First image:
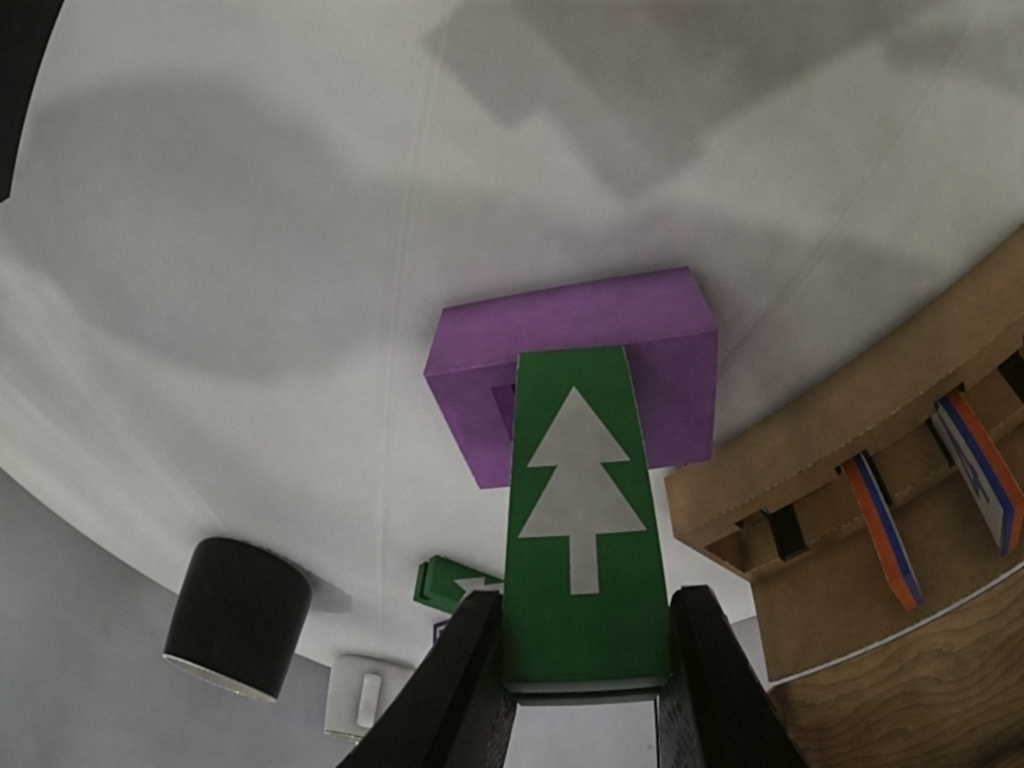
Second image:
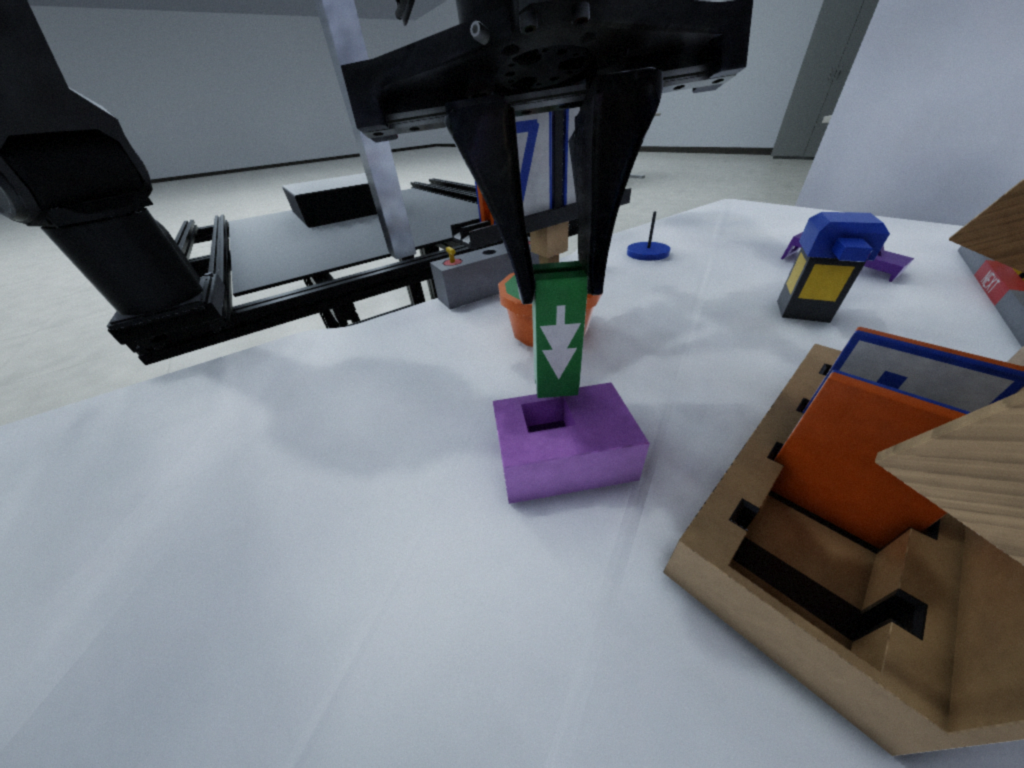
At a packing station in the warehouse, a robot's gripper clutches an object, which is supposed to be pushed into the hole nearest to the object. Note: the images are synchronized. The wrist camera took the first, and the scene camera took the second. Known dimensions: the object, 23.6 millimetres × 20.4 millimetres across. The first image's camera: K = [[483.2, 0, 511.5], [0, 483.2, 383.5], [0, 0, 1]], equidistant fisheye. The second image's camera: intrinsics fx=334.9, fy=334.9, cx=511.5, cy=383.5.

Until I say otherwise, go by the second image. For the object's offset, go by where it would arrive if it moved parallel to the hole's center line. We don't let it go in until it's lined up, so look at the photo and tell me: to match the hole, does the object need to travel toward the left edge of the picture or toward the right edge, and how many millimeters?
Toward the left edge, 4.7 mm

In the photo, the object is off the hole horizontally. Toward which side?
The right side

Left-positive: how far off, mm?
-4.7 mm

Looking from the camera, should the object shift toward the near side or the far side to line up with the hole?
Near side

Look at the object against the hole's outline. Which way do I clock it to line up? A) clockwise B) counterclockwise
B

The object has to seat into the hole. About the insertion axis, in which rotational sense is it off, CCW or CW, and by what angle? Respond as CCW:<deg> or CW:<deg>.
CW:6
